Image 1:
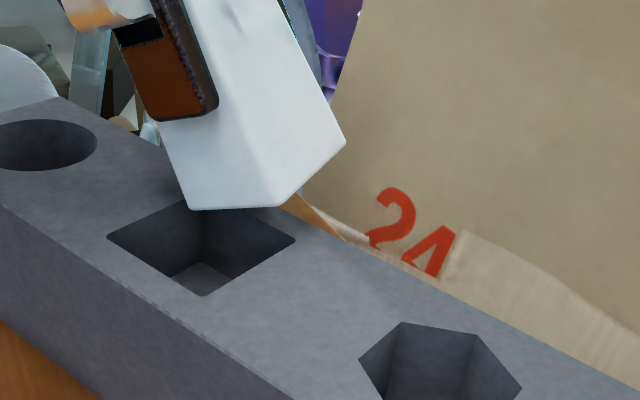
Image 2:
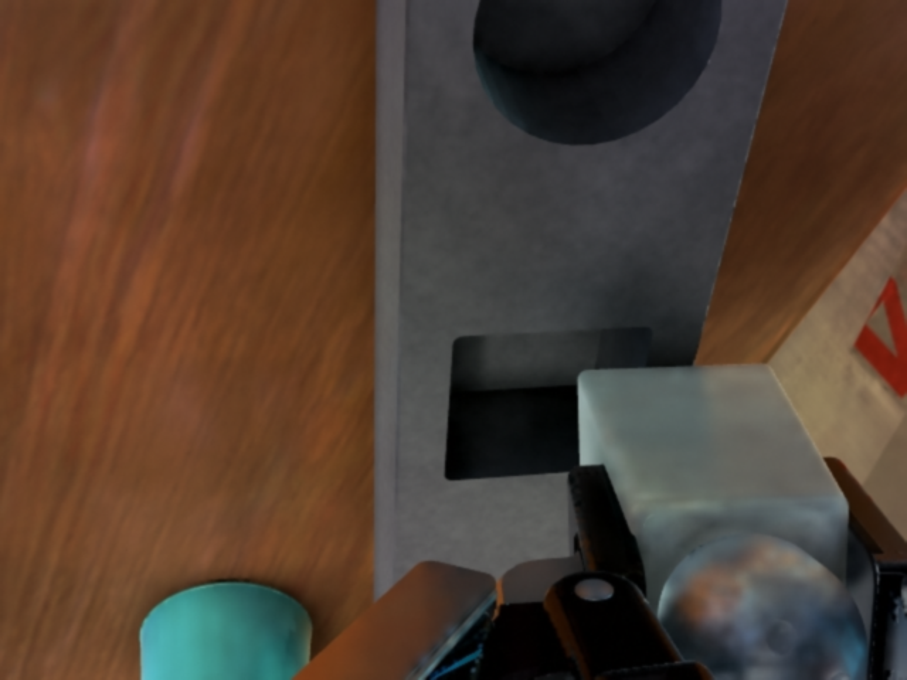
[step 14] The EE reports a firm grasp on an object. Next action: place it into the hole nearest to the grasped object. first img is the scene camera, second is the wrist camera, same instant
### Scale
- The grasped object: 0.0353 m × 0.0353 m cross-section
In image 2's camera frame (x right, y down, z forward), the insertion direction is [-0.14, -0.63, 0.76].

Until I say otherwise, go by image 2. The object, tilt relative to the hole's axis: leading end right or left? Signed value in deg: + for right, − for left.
+1
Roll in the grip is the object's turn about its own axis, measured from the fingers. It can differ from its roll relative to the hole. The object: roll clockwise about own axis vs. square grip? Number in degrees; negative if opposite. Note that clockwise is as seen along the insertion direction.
0
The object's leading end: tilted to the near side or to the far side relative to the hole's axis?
Far side
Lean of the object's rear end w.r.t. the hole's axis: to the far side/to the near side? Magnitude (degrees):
28° to the near side
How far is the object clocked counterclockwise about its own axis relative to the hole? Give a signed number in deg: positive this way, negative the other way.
+5
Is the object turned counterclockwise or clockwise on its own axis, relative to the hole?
Counterclockwise
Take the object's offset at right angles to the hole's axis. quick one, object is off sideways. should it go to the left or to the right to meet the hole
to the left
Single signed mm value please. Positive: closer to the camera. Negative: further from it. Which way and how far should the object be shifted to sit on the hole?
11.6
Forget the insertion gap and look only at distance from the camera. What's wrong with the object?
Too far from the camera.
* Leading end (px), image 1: (269, 177)
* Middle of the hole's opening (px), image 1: (202, 238)
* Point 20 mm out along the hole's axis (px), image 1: (205, 174)
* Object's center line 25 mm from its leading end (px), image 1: (234, 98)
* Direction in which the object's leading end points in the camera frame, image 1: [0.35, 0.85, 0.38]
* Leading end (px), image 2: (673, 455)
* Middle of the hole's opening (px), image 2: (544, 407)
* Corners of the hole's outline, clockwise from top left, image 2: (453, 336), (654, 326), (623, 468), (443, 481)
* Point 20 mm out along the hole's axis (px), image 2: (568, 483)
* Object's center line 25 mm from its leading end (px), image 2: (697, 508)
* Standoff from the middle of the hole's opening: 12.0 mm
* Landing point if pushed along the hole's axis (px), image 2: (654, 412)
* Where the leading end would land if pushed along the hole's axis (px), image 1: (266, 213)
